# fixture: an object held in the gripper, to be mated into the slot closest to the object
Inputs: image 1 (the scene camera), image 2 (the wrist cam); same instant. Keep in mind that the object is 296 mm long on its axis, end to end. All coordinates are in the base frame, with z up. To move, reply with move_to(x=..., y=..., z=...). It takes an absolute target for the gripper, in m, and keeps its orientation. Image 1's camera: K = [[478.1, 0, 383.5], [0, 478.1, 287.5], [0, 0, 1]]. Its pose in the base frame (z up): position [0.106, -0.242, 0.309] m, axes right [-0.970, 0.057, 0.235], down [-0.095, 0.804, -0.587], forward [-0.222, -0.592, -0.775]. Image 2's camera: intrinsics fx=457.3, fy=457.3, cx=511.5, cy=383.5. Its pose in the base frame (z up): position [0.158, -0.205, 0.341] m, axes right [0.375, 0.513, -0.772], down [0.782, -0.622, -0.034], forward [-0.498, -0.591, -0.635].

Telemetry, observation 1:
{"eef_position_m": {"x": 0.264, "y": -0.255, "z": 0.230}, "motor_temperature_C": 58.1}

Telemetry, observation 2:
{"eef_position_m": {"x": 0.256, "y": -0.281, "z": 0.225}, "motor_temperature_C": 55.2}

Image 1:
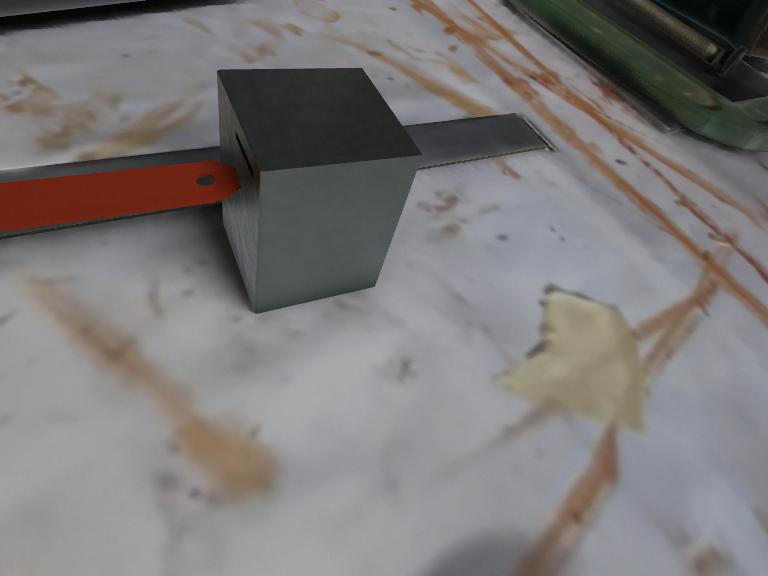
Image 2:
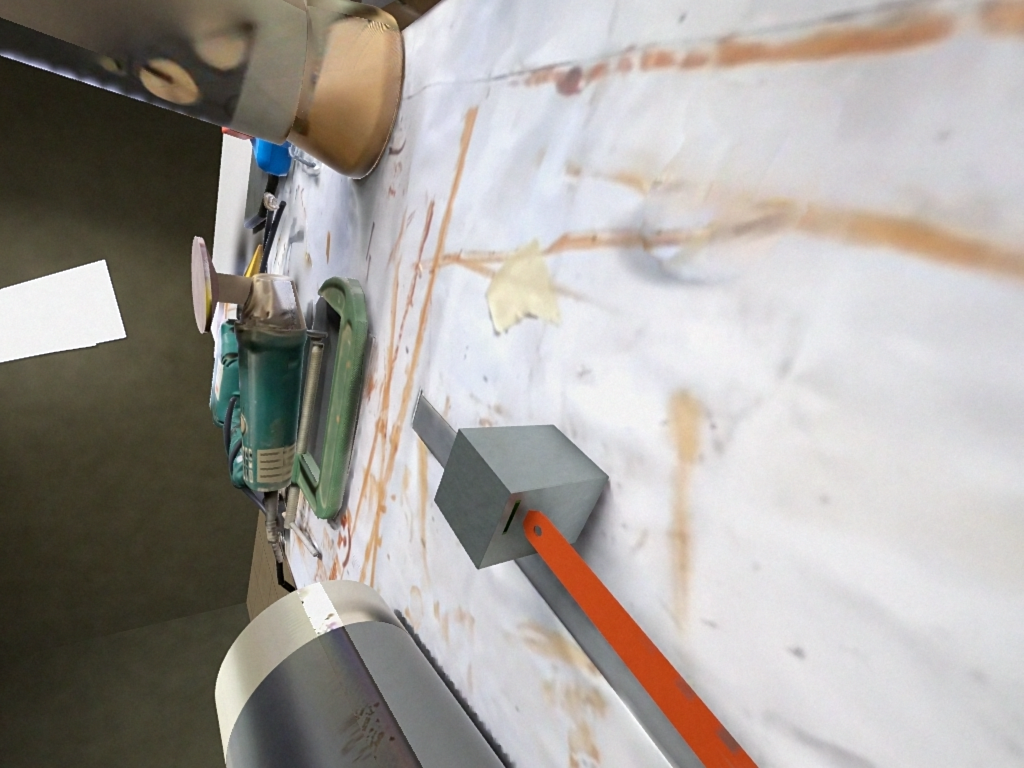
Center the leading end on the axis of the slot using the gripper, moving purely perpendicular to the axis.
move_to(x=0.256, y=-0.282, z=0.230)

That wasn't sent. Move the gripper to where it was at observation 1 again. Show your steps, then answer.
Now at {"x": 0.256, "y": -0.281, "z": 0.225}
Move by {"x": 0.008, "y": 0.026, "z": 0.005}
x: 0.256 + 0.008 = 0.264
y: -0.281 + 0.026 = -0.255
z: 0.225 + 0.005 = 0.230
=> move_to(x=0.264, y=-0.255, z=0.230)
